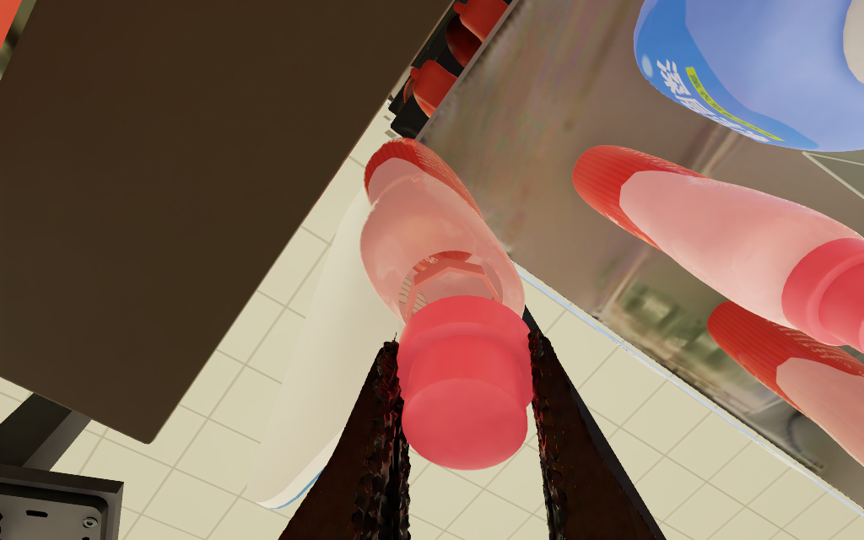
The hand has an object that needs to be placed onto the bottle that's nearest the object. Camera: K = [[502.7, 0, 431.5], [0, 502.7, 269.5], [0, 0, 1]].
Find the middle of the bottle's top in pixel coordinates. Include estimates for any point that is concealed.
[454, 311]
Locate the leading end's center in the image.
[466, 354]
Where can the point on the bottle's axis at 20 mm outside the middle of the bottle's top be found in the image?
[463, 343]
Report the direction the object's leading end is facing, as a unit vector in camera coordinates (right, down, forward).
[0.08, -0.46, 0.88]
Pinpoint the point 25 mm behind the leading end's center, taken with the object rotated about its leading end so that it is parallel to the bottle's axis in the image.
[483, 414]
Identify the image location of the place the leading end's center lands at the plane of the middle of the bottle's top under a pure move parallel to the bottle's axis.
[453, 311]
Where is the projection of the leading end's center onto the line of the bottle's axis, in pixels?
[466, 354]
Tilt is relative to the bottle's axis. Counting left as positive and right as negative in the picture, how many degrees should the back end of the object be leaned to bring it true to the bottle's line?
-11°
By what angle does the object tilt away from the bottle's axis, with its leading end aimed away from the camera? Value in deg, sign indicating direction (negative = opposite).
-3
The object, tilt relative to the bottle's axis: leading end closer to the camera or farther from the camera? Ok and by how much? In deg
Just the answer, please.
closer, 3°
